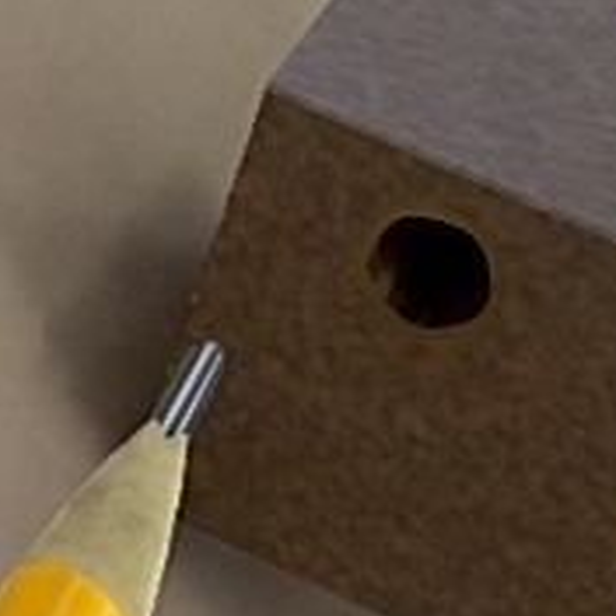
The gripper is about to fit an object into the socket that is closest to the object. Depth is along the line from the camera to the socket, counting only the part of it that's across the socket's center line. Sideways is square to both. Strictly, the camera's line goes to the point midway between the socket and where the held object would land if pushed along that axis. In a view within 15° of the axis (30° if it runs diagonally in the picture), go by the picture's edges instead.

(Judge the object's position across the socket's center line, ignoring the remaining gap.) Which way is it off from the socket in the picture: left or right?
Left
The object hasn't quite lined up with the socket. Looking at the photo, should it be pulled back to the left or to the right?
It should be pulled back to the right.
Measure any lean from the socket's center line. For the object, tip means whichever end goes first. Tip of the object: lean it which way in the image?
Right
